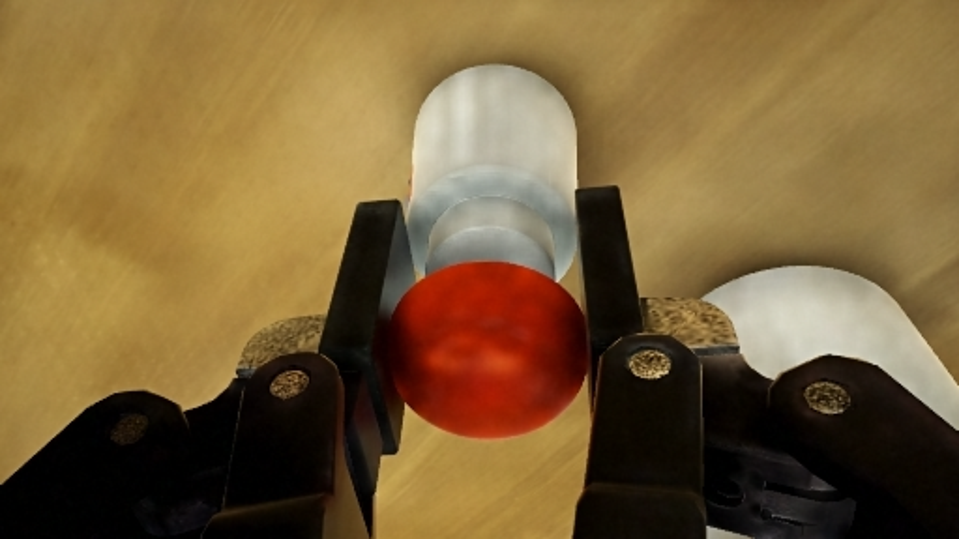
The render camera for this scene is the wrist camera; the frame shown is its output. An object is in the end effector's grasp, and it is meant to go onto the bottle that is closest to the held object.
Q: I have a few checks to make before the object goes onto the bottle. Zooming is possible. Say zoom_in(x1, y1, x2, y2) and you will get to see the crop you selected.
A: zoom_in(360, 130, 690, 460)
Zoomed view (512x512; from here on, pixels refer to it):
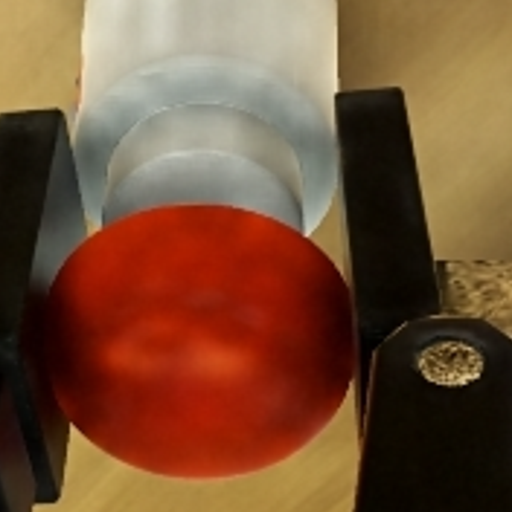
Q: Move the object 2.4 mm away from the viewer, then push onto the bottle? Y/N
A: Yes. It's already straight, so go ahead.
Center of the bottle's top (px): [202, 237]
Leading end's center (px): [200, 321]
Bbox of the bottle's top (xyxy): [101, 154, 303, 312]
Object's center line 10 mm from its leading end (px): [197, 396]
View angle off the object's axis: 43°
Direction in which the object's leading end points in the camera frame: [0.04, -0.62, 0.79]
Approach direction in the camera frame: [0.03, -0.60, 0.80]
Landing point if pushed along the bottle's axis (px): [203, 219]
